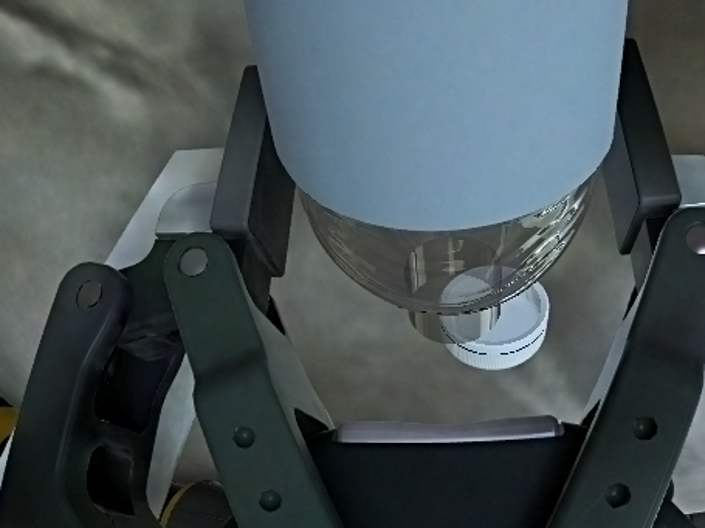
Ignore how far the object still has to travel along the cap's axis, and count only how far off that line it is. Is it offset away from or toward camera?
Toward
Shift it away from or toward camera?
Away
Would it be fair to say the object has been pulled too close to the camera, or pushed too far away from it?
pulled
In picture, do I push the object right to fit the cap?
Yes
